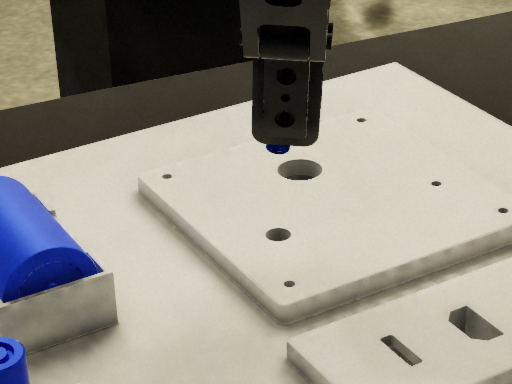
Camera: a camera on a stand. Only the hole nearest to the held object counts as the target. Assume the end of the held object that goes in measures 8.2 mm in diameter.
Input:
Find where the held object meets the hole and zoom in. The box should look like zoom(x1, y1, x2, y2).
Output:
zoom(210, 120, 370, 280)
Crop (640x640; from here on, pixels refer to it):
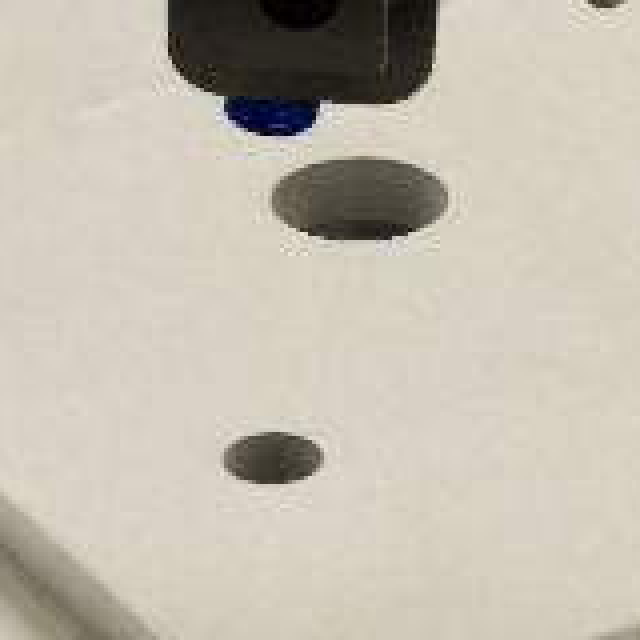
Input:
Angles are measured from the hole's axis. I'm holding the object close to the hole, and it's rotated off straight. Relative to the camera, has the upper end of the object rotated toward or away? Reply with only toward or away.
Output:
toward
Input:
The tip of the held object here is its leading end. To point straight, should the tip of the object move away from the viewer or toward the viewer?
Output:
toward
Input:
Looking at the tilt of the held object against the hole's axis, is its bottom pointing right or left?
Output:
left
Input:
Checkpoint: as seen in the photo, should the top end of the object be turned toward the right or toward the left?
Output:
left
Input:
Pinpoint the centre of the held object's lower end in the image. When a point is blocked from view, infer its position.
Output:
[270, 112]
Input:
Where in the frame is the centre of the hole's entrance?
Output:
[273, 457]
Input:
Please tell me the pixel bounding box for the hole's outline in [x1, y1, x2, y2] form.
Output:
[222, 432, 323, 483]
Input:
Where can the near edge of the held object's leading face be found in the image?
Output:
[270, 139]
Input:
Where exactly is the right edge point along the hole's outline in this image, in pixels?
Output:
[323, 456]
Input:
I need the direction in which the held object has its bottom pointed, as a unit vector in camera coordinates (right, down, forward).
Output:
[-0.14, 0.80, 0.58]
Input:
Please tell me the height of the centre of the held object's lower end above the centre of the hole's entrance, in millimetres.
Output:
34 mm
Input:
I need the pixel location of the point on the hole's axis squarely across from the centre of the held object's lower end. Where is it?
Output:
[265, 116]
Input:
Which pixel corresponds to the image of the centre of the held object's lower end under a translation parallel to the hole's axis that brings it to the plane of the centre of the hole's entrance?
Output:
[278, 452]
